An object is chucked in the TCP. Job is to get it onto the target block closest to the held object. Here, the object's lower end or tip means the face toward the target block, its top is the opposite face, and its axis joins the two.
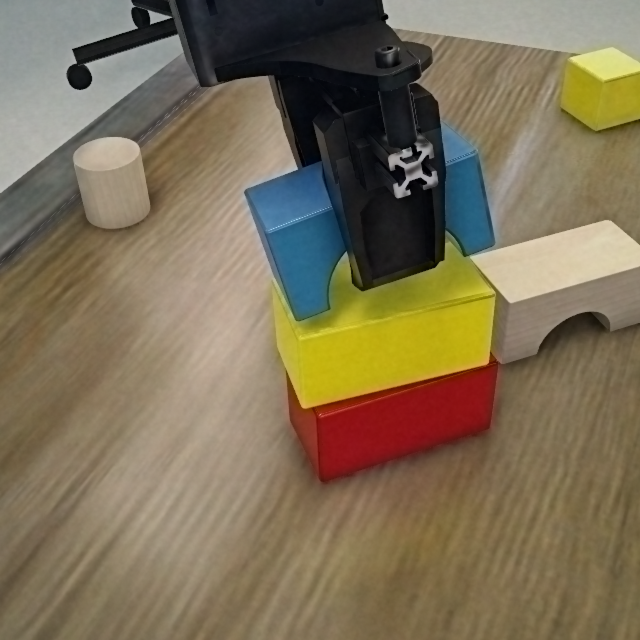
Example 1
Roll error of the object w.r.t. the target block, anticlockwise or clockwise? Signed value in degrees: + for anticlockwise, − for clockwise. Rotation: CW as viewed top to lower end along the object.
-0.7
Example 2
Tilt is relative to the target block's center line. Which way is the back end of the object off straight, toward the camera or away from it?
Away from the camera, by 5.2°.
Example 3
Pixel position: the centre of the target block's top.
(381, 284)
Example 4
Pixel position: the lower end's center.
(381, 260)
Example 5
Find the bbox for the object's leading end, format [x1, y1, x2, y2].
[273, 204, 499, 323]
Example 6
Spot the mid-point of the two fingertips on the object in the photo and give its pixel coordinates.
(378, 244)
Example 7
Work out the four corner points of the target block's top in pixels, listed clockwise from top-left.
(269, 276), (456, 237), (498, 292), (297, 338)
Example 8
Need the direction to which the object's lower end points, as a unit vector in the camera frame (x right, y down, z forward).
[0.27, 0.80, 0.54]
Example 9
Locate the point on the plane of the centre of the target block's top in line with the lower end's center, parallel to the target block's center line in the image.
(381, 284)
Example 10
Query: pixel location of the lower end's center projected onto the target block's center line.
(382, 260)
